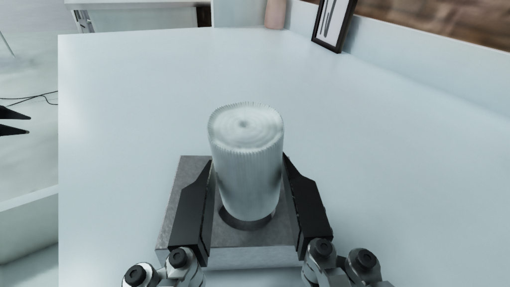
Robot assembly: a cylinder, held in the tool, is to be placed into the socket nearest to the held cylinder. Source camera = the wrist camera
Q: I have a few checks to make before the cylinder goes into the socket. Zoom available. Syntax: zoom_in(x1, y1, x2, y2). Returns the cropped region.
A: zoom_in(130, 87, 330, 287)
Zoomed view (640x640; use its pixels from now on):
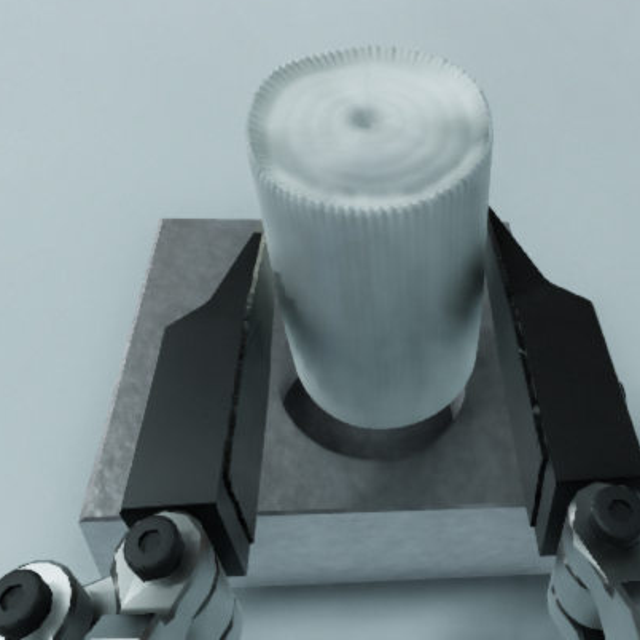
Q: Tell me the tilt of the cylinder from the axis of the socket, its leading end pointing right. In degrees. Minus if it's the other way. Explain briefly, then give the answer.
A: Leading end at [385, 345]
50 mm back along its center line: [372, 177]
If it were straight, that would be at [406, 153]
The difference has a component of 31.2 px left
At about 6.2 px/mm, that's 31.2 / 6.2 = 5.0 mm
Its tail end leans asin(5.0 / 50) = 6° that way, so its leading end points right
Final answer: +6
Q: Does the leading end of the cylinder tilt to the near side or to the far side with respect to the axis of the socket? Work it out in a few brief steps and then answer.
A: Leading end at [385, 345]
50 mm back along its center line: [372, 177]
If it were straight, that would be at [406, 153]
The difference has a component of 23.9 px to the near side
At about 3.82 px/mm, that's 23.9 / 3.82 = 6.3 mm
Its tail end leans asin(6.3 / 50) = 7° that way, so its leading end points to the far side
Final answer: far side
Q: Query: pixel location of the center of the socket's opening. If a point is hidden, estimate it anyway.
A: [372, 369]
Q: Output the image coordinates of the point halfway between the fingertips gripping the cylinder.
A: [376, 204]
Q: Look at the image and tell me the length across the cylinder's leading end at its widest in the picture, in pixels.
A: 178 px
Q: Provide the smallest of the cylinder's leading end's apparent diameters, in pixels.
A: 159 px
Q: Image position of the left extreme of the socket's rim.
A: [276, 359]
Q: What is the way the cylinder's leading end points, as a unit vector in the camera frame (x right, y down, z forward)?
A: [0.03, 0.69, 0.72]
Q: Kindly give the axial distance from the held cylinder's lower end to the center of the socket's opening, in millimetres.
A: 8.0 mm
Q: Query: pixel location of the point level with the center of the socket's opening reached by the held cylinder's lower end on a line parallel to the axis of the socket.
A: [382, 368]
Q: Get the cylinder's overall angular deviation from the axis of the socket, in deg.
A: 9°
